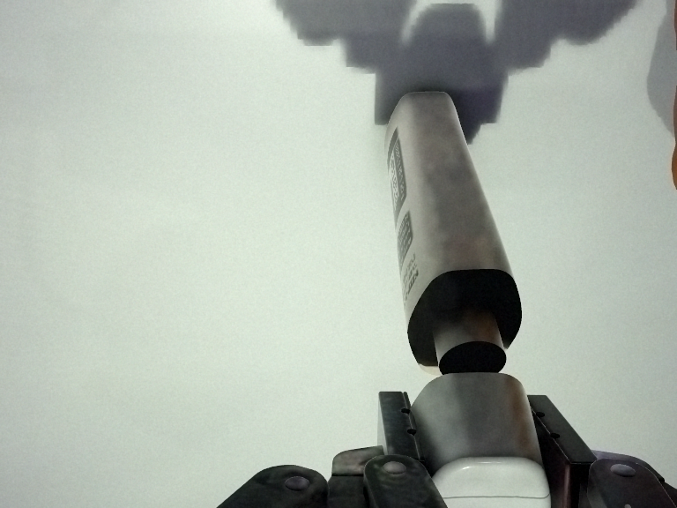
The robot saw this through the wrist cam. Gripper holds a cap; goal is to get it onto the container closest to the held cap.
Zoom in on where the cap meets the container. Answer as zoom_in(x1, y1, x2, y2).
zoom_in(320, 238, 590, 508)
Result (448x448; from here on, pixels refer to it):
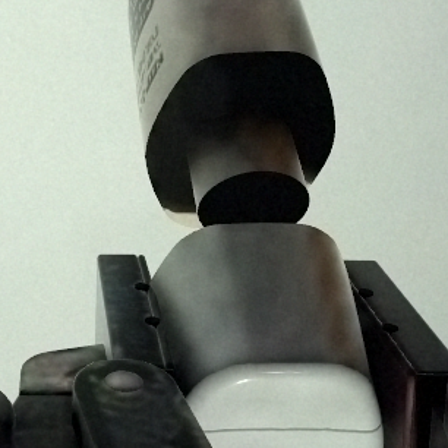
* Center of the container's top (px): x=253, y=207
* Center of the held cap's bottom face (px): x=241, y=326
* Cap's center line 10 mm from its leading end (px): x=253, y=385
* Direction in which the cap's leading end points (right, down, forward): [0.00, -0.61, 0.79]
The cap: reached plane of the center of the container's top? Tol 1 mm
No
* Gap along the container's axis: 20.4 mm
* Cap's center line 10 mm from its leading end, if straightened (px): x=254, y=389
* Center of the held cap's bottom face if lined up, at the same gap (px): x=279, y=319
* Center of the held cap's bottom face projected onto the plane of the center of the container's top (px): x=219, y=214
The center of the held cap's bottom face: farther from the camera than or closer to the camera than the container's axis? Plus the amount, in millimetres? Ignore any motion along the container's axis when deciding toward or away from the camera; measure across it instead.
0.0 mm
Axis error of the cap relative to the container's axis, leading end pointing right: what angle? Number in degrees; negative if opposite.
0.7
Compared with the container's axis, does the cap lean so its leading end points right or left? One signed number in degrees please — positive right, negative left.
0.7
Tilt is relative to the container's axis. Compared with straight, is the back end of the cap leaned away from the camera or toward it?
Toward the camera
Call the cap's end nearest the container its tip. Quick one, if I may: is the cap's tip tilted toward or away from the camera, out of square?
Away
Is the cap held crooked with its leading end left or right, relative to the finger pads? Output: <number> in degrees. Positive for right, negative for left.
-0.2
